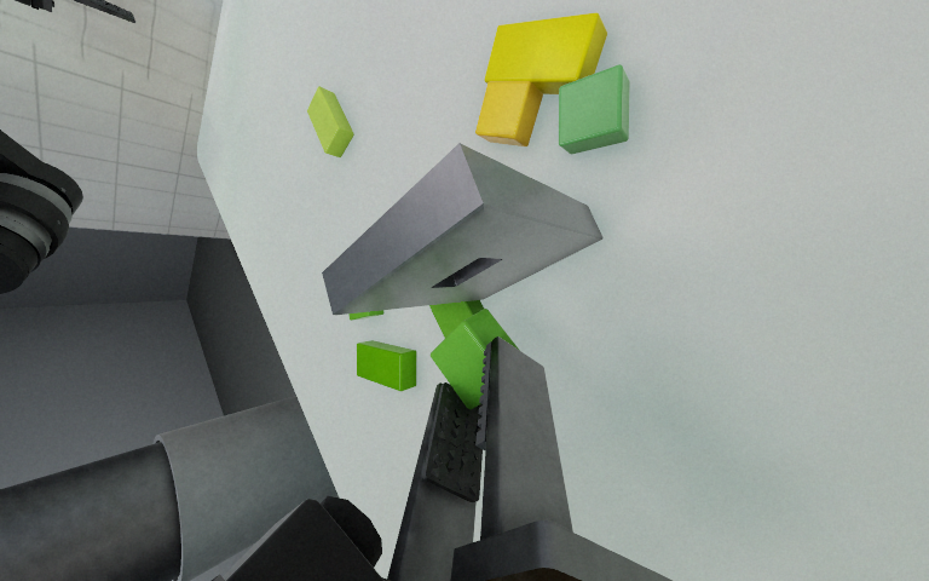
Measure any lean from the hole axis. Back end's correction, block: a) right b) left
b

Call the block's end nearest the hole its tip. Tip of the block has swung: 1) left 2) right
1

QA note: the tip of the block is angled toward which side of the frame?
Left

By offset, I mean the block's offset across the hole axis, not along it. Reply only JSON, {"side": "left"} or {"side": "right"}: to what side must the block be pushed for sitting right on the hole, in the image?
{"side": "right"}

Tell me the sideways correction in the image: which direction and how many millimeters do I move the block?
Right, 11.8 mm

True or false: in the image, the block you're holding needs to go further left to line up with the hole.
False
